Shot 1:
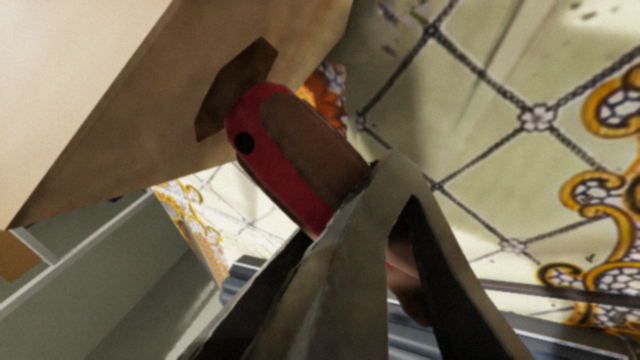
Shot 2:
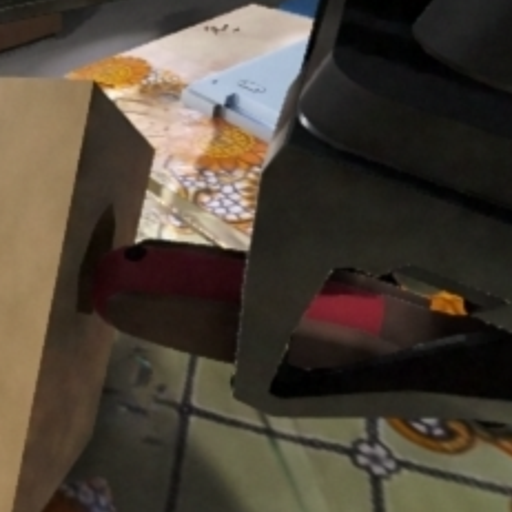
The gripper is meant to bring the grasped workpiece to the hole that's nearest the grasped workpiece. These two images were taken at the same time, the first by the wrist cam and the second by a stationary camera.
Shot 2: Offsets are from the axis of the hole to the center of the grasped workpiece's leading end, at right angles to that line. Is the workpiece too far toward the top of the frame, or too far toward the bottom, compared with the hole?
Too far toward the bottom

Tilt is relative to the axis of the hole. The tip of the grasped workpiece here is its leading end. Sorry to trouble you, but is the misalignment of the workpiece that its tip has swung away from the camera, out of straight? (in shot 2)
Yes

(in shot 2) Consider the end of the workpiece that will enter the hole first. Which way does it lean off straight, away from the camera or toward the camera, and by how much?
Away from the camera, 6°

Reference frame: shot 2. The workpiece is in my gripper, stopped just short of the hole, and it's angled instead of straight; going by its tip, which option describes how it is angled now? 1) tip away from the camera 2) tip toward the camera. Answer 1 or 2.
1
